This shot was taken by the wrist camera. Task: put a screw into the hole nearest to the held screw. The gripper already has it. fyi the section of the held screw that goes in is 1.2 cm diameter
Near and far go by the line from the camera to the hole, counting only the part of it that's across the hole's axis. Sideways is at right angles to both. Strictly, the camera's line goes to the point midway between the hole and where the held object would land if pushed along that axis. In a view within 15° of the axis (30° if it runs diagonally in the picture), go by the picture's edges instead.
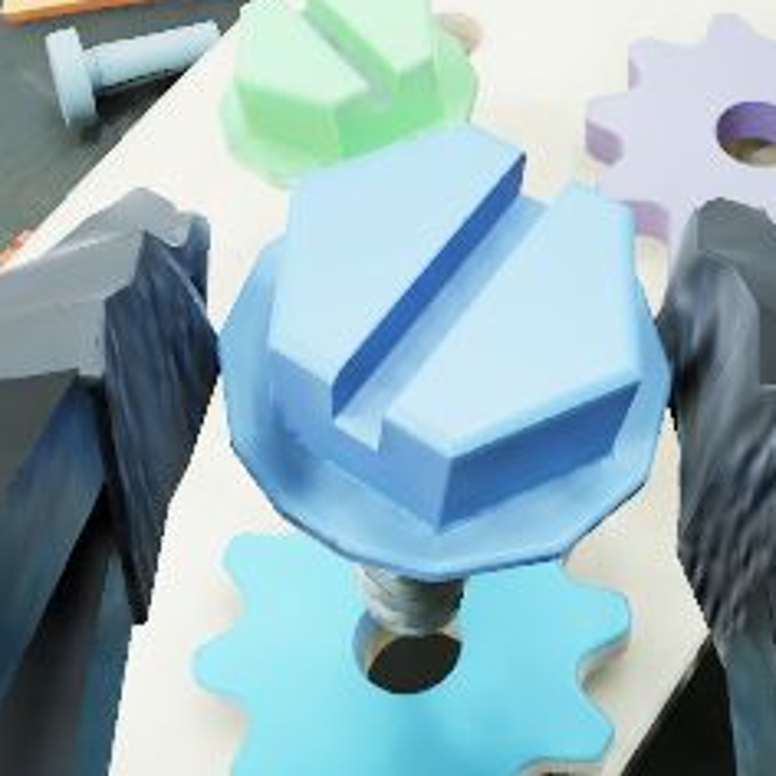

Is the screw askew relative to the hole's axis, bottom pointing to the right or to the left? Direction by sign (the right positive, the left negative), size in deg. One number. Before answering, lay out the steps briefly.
Bottom at (413, 591)
50 mm back along its center line: (456, 347)
If it were straight, that would be at (318, 352)
The difference has a component of 128.0 px to the right
At about 13.81 px/mm, that's 128.0 / 13.81 = 9.3 mm
Its rear end leans asin(9.3 / 50) = 11° that way, so its bottom points to the left
Final answer: -11
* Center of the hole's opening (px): (407, 641)
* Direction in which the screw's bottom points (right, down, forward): [-0.05, 0.49, 0.87]
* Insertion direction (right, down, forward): [0.15, 0.48, 0.86]
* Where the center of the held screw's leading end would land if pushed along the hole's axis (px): (429, 632)
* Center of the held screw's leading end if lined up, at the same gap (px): (388, 601)
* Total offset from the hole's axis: 2.9 mm
